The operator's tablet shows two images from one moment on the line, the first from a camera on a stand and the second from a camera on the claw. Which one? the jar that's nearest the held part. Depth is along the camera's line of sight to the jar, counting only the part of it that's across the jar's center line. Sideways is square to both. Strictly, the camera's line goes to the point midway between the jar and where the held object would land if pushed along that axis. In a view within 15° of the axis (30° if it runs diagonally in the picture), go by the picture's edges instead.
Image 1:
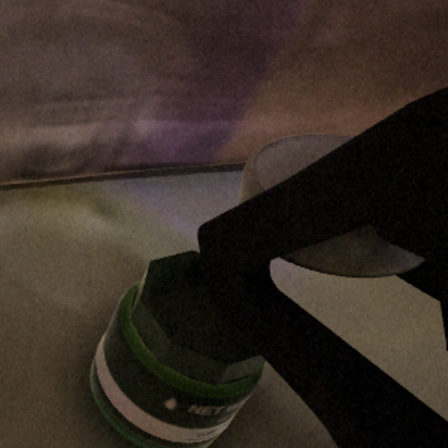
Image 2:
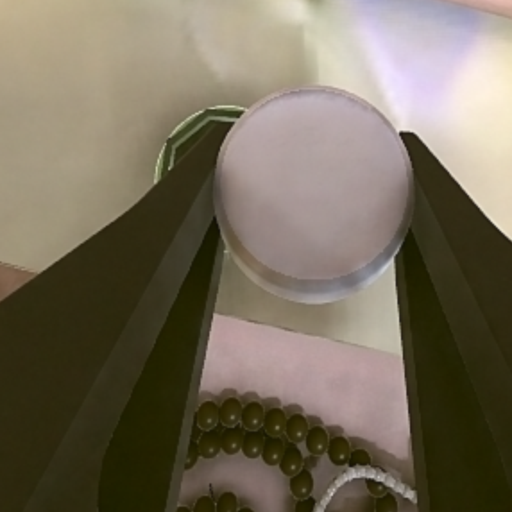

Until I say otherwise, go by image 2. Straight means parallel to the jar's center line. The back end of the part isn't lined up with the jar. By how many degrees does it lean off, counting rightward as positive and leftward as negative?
-5°
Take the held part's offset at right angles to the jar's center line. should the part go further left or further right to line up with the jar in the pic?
further left
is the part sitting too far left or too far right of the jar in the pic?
too far right
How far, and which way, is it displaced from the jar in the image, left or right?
15.0 mm right
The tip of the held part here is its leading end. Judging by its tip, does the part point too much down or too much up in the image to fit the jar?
down
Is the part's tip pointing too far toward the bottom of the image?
Yes
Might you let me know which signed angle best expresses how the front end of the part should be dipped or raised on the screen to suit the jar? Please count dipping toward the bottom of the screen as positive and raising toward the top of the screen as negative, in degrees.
-16°
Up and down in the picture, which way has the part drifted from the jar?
Down
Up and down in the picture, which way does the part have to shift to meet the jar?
Up
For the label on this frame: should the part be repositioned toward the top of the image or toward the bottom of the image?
Top
